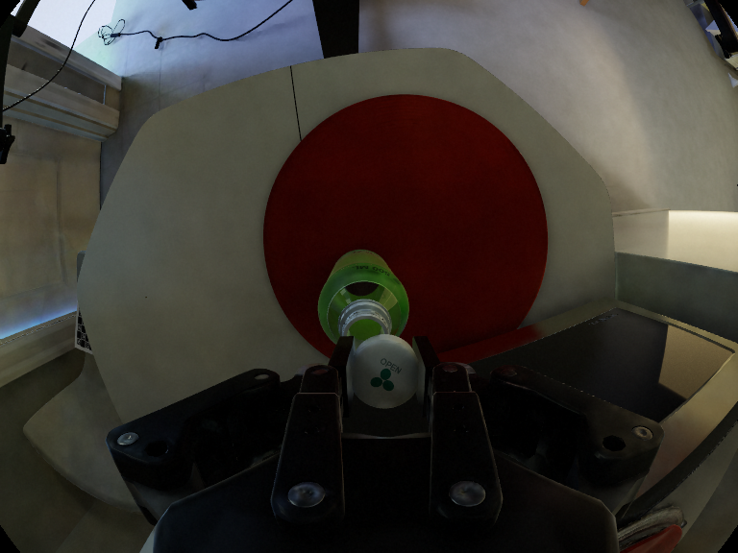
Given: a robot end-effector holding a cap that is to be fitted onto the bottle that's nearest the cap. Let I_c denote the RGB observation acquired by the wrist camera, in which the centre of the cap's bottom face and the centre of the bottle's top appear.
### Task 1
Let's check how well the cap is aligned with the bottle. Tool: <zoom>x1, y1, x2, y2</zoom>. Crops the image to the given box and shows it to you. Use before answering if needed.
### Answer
<zoom>340, 290, 470, 420</zoom>
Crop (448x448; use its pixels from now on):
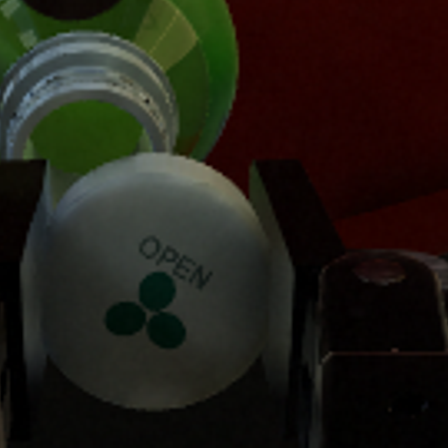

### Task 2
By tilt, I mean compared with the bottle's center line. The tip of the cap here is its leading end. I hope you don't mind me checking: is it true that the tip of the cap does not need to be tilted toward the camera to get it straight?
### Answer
No

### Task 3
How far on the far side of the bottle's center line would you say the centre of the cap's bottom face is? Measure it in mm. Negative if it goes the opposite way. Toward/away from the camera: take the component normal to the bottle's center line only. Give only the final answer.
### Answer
+4.8

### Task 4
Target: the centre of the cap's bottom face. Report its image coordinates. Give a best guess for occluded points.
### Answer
[153, 262]

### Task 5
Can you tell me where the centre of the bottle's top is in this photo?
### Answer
[88, 163]

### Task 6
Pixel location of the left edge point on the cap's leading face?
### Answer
[42, 276]

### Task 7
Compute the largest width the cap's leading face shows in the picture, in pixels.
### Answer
225

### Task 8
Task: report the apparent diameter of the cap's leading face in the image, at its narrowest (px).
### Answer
214

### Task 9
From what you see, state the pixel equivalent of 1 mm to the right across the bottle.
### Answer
6.4

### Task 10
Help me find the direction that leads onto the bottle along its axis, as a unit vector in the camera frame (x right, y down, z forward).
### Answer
[-0.04, -0.16, 0.99]

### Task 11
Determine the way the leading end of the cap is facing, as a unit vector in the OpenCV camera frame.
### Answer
[0.05, 0.05, 1.00]

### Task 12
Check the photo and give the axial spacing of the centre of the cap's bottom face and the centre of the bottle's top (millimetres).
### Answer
28.2

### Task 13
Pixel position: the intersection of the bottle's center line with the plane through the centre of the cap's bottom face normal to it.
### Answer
[95, 237]

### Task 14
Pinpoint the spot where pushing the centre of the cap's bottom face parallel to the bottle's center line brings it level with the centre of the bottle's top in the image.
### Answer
[138, 185]
